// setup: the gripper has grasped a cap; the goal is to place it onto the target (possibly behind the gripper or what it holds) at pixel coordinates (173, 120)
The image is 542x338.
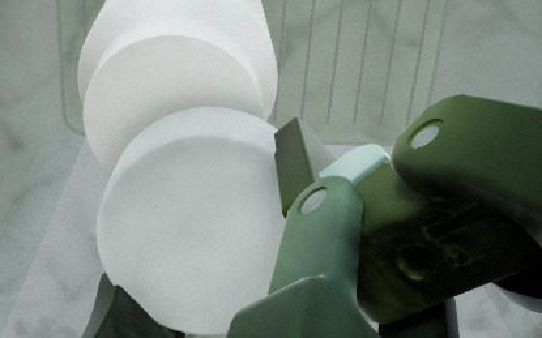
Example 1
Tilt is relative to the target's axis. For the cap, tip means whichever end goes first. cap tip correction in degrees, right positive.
-2
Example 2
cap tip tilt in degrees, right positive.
2
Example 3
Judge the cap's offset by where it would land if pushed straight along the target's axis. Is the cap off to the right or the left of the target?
It's off to the right.
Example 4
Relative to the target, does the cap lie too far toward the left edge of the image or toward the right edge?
It lies too far toward the right edge.
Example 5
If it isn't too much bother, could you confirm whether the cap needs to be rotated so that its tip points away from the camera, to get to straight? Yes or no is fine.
No
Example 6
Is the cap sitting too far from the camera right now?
Yes
